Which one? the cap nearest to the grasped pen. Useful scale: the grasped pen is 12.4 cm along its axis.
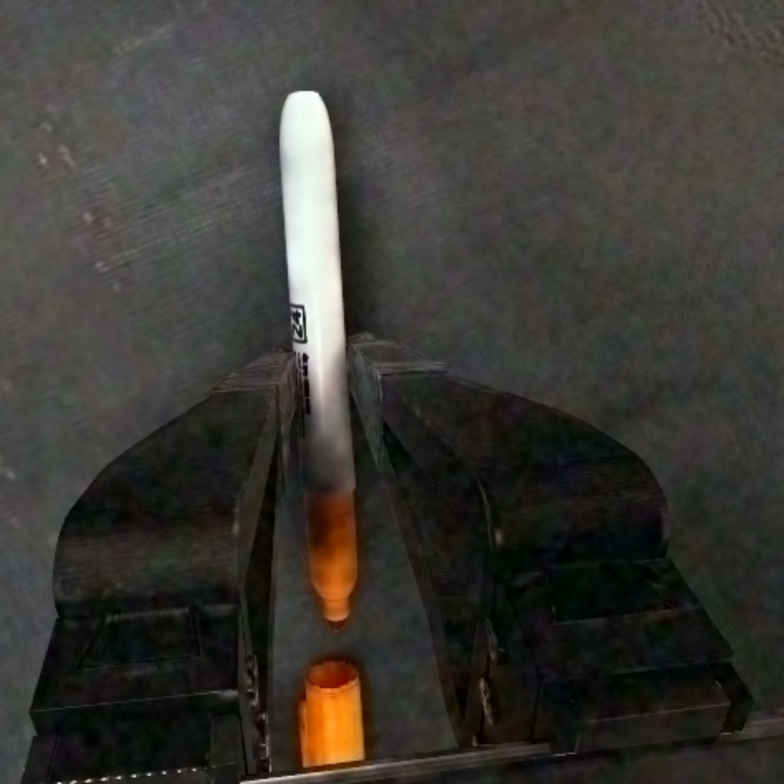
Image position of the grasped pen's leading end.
(337, 630)
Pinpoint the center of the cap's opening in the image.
(331, 674)
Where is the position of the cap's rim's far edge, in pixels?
(331, 662)
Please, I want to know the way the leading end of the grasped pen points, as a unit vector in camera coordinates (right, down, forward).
[0.06, 0.98, 0.19]
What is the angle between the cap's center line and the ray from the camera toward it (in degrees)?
62.0°
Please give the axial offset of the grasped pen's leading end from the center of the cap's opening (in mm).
12.0 mm
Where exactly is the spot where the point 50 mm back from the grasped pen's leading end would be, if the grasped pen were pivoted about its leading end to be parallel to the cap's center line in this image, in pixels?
(324, 422)
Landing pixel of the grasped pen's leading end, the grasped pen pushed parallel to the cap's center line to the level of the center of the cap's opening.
(340, 680)
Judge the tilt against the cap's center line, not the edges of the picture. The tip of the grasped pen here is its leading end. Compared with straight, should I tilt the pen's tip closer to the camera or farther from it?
Closer to the camera.
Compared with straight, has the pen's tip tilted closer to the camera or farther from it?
Farther from the camera.
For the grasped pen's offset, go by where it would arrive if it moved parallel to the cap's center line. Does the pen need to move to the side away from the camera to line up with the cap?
Yes
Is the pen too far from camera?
No
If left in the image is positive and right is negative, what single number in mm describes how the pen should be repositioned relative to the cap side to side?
+2.0 mm
